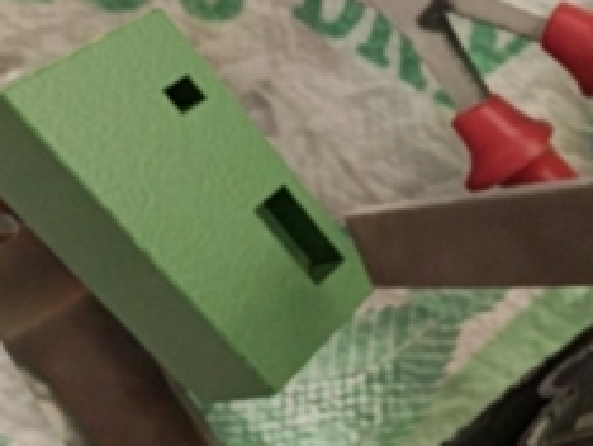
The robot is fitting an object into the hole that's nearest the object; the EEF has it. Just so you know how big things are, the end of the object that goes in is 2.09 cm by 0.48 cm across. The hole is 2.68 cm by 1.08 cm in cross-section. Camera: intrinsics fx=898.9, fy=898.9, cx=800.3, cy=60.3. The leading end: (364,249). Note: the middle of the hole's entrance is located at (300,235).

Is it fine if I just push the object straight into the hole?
No. Tilt the object's back end 4.1 degrees toward the top of the picture and 5.8 degrees away from the viewer, pivoting on its leading end. Turn it 14.8 degrees anticlockwise, as seen from its back end. Shift the object 7.1 mm toward the top of the picture. Then push it straight in.

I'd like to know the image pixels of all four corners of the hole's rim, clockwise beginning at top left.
(252,209), (284,183), (345,259), (317,287)

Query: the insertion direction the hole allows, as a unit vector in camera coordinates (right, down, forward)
[-0.86, 0.23, 0.44]

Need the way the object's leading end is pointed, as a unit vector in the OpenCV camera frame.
[-0.83, 0.16, 0.54]

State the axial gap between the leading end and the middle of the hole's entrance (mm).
24.6

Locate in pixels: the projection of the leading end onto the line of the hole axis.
(360,221)

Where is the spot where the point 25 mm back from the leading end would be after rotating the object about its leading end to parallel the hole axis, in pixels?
(432,234)

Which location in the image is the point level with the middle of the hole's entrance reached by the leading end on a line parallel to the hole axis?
(304,262)
